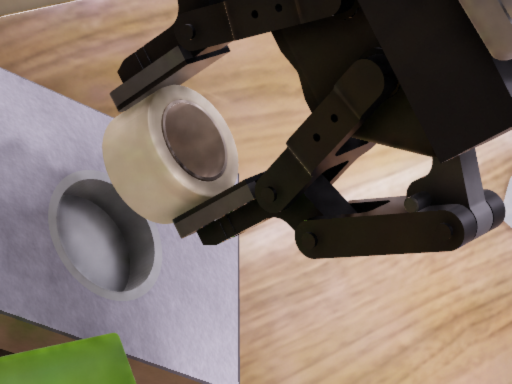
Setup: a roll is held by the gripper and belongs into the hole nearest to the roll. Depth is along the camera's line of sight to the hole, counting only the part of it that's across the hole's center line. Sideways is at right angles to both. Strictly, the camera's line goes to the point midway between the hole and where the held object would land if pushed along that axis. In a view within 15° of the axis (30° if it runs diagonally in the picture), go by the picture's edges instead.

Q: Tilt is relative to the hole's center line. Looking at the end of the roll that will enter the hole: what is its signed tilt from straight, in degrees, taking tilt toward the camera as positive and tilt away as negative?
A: 4°
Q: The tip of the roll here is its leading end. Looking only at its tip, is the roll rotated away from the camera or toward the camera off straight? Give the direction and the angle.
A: Toward the camera, 4°
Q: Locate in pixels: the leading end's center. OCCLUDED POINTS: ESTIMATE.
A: (147, 169)
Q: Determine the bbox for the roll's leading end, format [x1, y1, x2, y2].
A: [101, 114, 191, 224]
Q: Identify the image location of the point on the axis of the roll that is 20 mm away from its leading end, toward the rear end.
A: (189, 143)
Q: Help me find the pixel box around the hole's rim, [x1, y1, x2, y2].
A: [56, 179, 154, 291]
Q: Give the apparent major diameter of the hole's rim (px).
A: 122 px
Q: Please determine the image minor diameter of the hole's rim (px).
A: 86 px
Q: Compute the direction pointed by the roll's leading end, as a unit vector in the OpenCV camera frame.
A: [-0.71, 0.40, 0.58]
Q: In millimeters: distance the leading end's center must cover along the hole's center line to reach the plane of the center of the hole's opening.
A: 28.0 mm
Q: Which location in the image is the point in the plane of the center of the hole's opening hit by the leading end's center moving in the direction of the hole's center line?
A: (96, 202)
